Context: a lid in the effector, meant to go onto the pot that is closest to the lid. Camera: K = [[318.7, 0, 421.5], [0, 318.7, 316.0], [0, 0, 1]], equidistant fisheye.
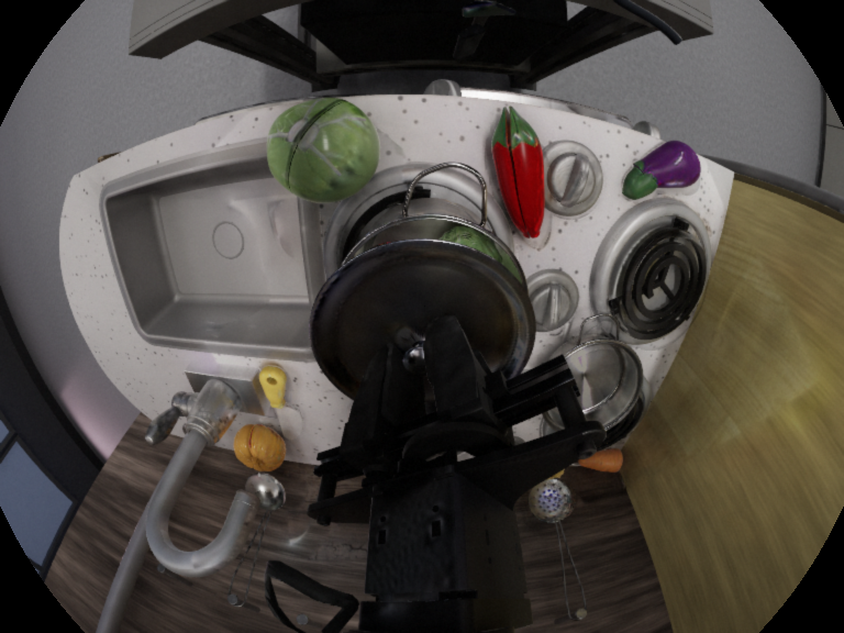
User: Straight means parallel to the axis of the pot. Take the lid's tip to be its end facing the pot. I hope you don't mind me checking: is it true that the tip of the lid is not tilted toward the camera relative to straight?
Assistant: No
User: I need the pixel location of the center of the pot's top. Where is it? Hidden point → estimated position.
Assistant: (430, 314)
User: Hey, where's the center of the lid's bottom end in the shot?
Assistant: (422, 341)
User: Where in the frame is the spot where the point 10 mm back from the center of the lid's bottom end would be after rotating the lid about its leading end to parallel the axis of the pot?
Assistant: (422, 355)
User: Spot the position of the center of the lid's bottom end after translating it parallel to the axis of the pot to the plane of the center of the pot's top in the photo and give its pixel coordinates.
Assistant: (423, 324)
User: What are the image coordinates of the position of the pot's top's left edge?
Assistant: (332, 314)
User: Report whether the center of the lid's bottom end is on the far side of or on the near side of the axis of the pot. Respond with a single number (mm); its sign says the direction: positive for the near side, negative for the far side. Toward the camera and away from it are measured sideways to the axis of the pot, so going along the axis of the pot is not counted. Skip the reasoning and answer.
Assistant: -5.2
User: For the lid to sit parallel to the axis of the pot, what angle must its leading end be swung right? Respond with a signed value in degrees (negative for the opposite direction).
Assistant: 1
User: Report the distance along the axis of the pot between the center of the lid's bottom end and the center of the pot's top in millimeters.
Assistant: 13.9 mm
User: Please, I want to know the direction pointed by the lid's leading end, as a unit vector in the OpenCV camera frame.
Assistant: [0.00, -0.57, 0.82]
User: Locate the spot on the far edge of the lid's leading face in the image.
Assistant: (422, 403)
